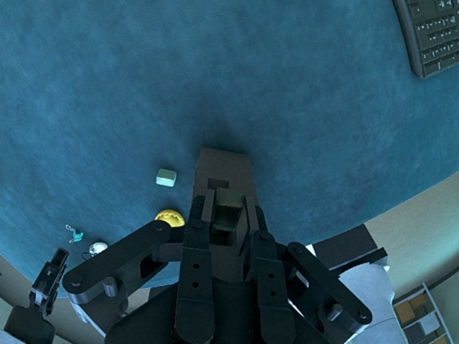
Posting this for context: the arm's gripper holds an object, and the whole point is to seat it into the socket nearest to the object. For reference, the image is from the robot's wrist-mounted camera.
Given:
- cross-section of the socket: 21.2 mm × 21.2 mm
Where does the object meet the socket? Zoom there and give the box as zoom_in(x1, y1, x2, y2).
zoom_in(180, 190, 280, 290)
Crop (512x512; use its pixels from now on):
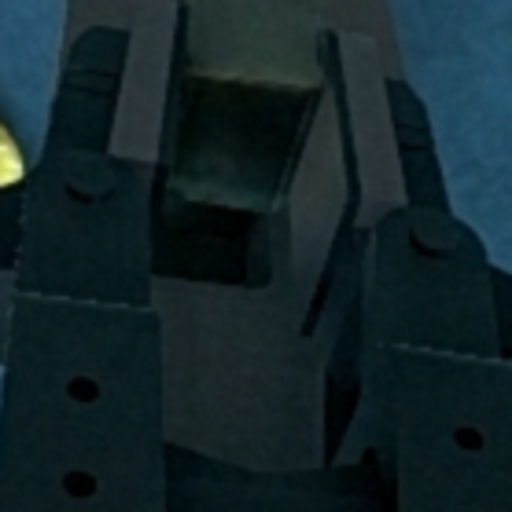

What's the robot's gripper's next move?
Roll the object 3° anticlockwise, as seen from its tail end. Then slide it straight in.
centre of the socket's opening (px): (198, 226)
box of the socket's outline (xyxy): [122, 164, 272, 290]
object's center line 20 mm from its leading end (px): (251, 53)
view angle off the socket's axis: 44°
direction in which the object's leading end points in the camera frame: [-0.22, 0.83, 0.51]
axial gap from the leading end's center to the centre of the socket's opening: 13.2 mm
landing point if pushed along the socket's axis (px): (200, 224)
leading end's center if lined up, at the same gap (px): (217, 164)
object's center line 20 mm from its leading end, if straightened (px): (253, 54)
